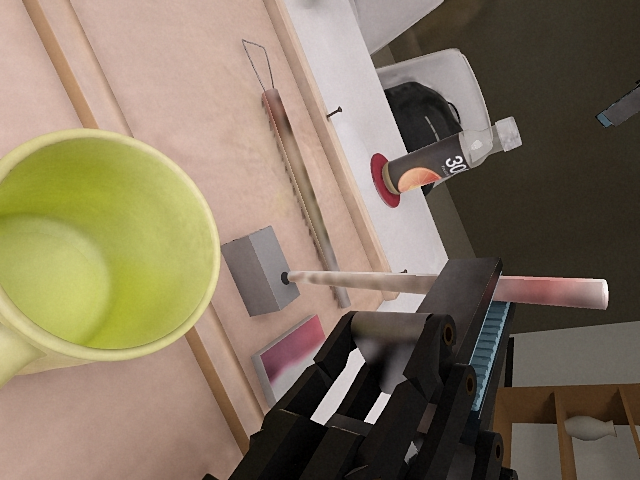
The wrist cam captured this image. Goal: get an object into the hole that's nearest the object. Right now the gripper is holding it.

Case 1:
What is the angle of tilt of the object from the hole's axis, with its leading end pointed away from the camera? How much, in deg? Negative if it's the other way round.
15
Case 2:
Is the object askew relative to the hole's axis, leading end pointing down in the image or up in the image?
up
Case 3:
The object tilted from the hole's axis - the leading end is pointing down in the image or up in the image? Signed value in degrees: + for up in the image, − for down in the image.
11
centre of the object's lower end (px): (291, 276)
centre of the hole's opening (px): (285, 278)
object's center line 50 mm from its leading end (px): (339, 279)
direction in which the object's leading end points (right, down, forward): [-0.66, 0.04, 0.75]
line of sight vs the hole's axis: 50°
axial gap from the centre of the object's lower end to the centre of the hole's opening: 6.9 mm
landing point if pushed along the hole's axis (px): (285, 278)
